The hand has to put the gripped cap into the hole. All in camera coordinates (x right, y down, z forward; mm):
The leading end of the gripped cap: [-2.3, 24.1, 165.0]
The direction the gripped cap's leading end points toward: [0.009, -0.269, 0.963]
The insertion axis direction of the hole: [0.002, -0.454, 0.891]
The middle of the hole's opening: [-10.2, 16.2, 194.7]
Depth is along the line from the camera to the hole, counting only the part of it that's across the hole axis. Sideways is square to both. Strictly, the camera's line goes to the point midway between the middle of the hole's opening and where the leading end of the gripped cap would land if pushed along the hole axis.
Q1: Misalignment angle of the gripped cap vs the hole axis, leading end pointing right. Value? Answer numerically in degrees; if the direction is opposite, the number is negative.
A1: 1
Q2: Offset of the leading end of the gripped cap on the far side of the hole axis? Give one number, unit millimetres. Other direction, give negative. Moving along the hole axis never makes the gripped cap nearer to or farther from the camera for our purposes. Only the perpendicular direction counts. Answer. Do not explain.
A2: -6.9
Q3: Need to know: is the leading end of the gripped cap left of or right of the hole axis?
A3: right
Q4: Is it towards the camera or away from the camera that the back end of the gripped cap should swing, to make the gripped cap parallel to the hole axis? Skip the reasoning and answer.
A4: away
